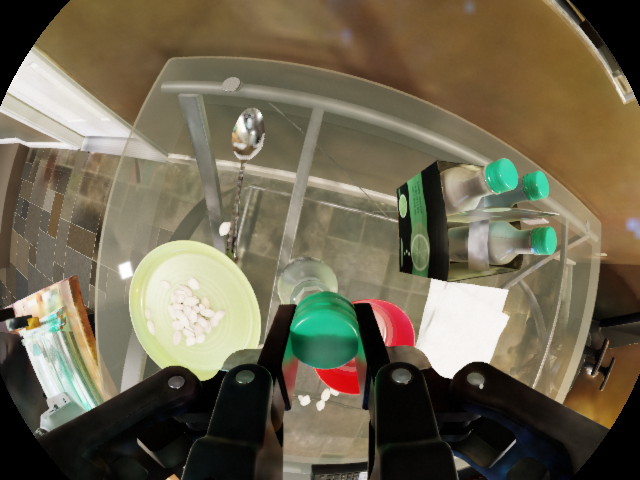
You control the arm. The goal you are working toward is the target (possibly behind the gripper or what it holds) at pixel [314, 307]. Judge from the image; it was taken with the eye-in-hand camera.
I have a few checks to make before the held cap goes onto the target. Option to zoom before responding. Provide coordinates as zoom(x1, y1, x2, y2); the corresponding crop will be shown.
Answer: zoom(260, 250, 390, 380)
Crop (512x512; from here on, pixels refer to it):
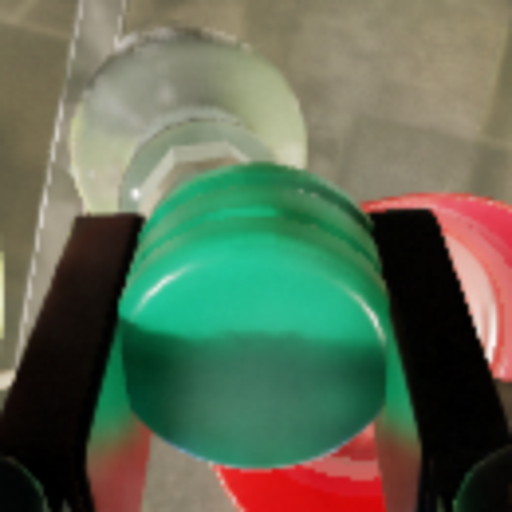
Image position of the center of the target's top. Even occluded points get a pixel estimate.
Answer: (213, 227)
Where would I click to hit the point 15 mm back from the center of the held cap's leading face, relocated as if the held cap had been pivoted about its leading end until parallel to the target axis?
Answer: (281, 325)
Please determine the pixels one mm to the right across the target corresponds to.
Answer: 7.4
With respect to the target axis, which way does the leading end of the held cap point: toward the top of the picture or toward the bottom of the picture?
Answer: up
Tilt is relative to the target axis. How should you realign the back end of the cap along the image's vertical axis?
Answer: Tilt it up
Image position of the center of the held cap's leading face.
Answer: (259, 275)
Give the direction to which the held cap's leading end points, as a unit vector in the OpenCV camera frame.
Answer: [0.04, -0.18, 0.98]
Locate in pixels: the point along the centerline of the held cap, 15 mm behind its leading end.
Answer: (255, 359)
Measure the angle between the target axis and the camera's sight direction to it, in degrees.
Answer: 15°
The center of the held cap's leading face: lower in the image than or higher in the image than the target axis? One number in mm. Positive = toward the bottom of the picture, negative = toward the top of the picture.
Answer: -3.1
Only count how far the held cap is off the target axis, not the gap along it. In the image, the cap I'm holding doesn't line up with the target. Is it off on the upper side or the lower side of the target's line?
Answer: upper
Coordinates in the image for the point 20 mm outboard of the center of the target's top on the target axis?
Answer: (226, 269)
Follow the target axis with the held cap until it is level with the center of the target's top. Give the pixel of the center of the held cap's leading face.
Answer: (229, 205)
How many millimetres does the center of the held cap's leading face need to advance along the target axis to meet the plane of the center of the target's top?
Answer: Can't tell exactly from nearly end-on: about 29 to 43 mm. A look from the side would help.
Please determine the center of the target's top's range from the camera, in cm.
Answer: 12.8 cm
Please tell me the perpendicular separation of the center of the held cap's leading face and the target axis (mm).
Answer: 3.8 mm
